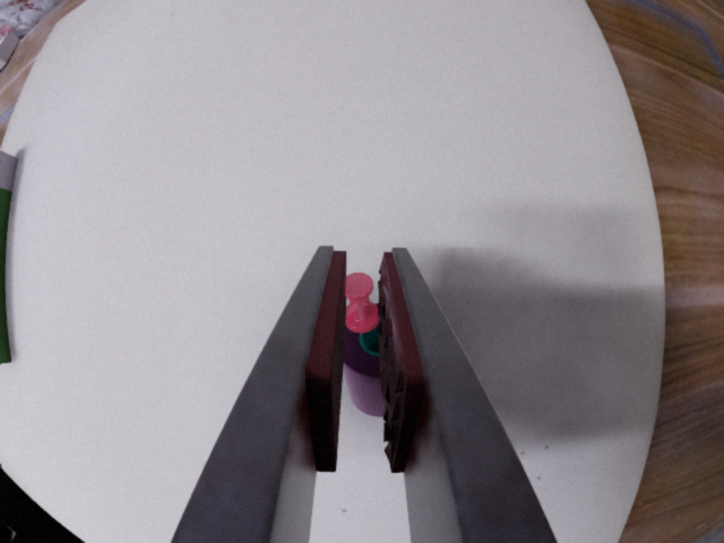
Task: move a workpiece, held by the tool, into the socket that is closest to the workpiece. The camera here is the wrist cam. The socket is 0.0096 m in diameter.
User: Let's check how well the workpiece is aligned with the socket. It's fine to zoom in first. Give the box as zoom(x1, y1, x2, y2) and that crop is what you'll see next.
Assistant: zoom(310, 250, 440, 380)
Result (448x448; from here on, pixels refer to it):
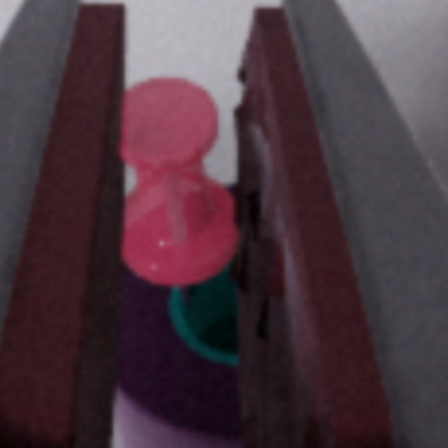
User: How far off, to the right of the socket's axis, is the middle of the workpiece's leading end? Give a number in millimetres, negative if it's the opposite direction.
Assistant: -4.1
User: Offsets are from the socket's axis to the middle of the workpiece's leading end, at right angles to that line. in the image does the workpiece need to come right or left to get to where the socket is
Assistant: right
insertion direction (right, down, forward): [0.06, 0.68, 0.73]
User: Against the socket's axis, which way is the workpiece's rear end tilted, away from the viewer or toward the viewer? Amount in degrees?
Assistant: 0°
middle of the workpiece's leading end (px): (189, 308)
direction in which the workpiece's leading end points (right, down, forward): [0.08, 0.67, 0.73]
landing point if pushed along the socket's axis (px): (190, 316)
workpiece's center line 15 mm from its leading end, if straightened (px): (178, 196)
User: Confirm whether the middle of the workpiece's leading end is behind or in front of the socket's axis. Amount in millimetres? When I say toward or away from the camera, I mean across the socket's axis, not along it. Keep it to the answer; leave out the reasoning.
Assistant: in front, 1.0 mm
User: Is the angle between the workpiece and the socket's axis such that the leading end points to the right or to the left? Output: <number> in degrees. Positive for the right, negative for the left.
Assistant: 1
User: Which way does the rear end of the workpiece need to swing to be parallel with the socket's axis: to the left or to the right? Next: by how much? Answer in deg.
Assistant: right, 1°
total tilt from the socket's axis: 1°
